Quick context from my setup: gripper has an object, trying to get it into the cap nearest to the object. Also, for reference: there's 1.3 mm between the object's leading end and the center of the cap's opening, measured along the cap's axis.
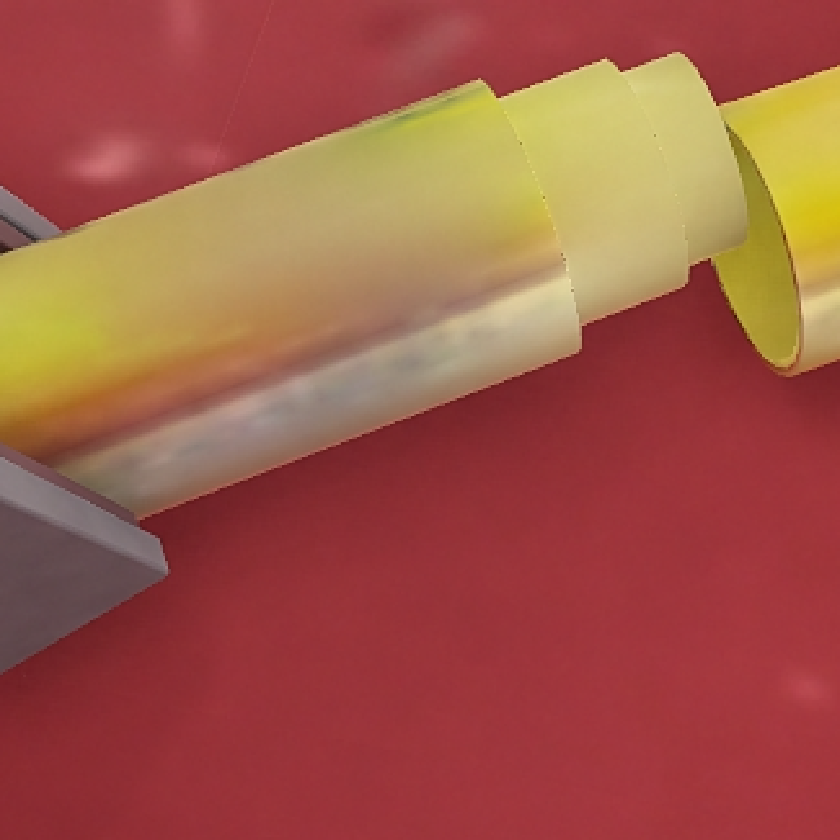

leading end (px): (707, 150)
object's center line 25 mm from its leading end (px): (433, 253)
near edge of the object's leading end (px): (730, 140)
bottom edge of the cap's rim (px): (782, 361)
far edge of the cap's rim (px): (713, 252)
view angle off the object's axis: 77°
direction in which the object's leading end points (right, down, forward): [0.93, -0.36, 0.08]
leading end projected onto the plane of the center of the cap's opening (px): (722, 145)

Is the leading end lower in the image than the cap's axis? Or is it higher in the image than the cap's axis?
higher

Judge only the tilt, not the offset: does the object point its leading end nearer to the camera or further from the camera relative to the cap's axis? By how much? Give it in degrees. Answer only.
3° nearer

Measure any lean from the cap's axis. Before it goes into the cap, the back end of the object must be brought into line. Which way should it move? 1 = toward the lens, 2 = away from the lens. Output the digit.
1

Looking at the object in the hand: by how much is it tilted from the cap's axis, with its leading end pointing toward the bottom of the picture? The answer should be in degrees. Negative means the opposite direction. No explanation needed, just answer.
-2

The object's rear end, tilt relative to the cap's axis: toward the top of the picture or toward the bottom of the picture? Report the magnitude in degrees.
2° down

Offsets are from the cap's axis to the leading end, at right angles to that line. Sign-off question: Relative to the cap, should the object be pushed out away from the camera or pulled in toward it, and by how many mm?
Out away from the camera, 2.0 mm
